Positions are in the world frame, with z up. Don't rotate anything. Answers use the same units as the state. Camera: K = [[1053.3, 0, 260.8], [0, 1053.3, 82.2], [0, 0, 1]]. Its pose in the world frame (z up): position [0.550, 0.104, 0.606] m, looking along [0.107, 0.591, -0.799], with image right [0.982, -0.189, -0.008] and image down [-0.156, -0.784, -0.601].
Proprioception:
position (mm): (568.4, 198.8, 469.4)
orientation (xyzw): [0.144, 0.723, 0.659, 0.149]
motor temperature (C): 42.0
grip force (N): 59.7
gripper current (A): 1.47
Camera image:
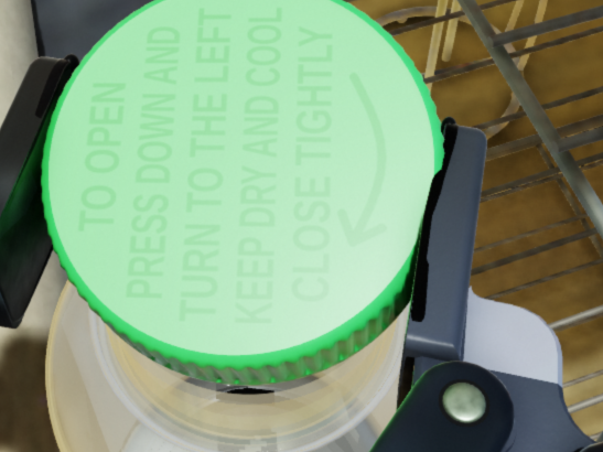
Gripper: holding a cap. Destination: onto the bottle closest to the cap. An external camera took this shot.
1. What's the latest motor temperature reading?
42.0 C
